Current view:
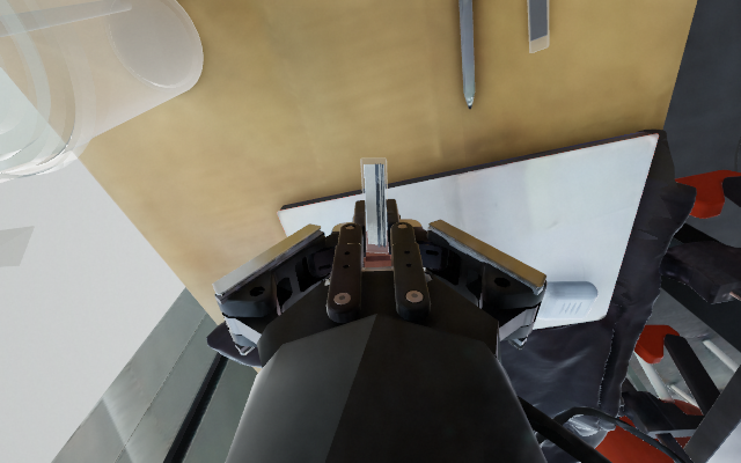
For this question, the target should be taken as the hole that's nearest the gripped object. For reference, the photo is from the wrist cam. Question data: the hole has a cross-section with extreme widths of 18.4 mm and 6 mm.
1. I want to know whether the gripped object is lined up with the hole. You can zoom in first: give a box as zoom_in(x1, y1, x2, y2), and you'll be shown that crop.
zoom_in(330, 170, 450, 290)
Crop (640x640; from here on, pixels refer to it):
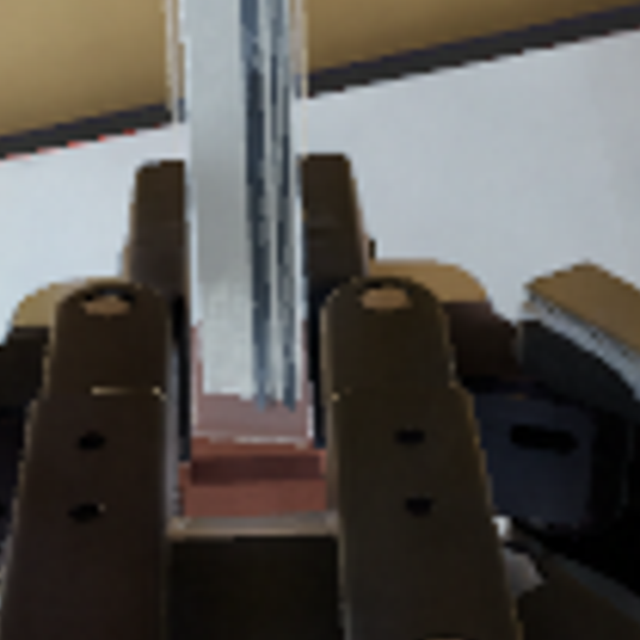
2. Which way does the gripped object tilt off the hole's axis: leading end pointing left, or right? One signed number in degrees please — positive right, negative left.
0
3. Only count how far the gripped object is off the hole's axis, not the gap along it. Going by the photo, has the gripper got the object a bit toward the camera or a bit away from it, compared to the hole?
A bit away from the camera, 2.1 mm.
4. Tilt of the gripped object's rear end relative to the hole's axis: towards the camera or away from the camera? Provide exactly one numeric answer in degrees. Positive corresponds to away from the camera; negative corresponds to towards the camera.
+7
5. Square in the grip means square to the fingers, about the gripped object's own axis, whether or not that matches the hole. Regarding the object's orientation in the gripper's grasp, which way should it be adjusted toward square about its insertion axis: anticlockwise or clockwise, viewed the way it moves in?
Anticlockwise
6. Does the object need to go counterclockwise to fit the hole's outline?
Yes
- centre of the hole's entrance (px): (255, 469)
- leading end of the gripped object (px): (252, 435)
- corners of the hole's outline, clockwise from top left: (188, 458), (321, 453), (324, 480), (188, 485)
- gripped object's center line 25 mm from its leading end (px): (245, 266)
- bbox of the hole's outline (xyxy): [188, 453, 324, 485]
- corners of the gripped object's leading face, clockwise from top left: (197, 424), (314, 432), (310, 447), (190, 438)
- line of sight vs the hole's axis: 52°
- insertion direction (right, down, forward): [0.04, 0.84, 0.54]
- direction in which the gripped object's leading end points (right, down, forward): [0.05, 0.90, 0.43]
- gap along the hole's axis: 4.2 mm
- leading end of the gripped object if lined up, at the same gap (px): (254, 444)
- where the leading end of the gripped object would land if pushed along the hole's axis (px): (253, 460)
